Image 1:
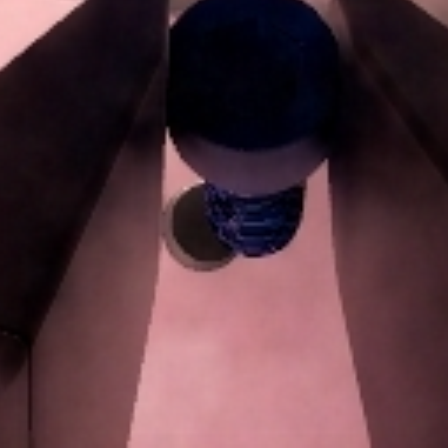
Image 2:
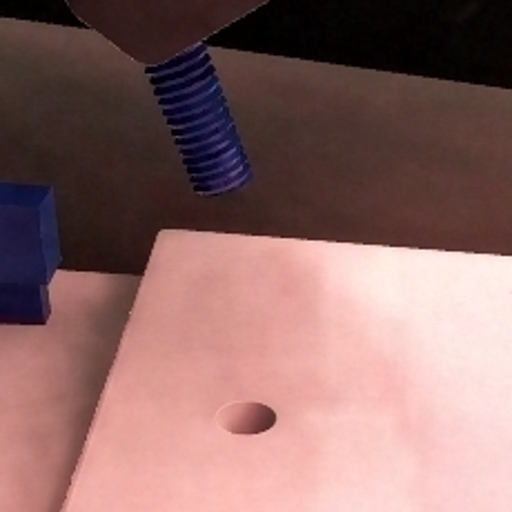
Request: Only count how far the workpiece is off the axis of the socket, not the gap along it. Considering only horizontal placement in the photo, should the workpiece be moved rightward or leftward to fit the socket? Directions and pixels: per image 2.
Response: It should be moved rightward.
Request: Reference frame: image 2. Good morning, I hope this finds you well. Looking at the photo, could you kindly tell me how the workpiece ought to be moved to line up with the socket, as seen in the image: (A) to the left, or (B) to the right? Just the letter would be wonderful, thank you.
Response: B
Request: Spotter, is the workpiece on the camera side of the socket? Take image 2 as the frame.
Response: No
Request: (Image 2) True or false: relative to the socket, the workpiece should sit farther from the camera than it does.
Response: False
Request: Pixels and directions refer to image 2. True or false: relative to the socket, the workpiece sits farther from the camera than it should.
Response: True
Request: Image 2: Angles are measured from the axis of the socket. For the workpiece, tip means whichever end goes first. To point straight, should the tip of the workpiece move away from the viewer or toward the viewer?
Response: toward
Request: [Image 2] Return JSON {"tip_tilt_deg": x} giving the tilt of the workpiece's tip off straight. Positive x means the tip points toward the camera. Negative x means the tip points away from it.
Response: {"tip_tilt_deg": -3}
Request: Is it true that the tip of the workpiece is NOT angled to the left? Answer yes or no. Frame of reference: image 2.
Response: yes
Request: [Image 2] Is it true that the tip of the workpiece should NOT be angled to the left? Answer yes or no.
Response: no
